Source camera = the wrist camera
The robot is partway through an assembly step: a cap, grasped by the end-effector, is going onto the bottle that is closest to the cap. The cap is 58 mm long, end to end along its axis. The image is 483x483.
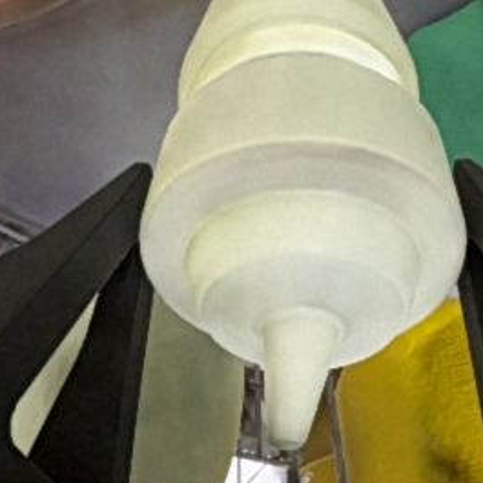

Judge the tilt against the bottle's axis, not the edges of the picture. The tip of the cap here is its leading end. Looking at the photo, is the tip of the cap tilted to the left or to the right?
To the right.
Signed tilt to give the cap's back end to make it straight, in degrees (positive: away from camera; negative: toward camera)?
-7°
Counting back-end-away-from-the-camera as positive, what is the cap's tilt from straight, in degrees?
7 degrees
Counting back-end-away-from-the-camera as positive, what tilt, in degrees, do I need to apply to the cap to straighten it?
-7 degrees
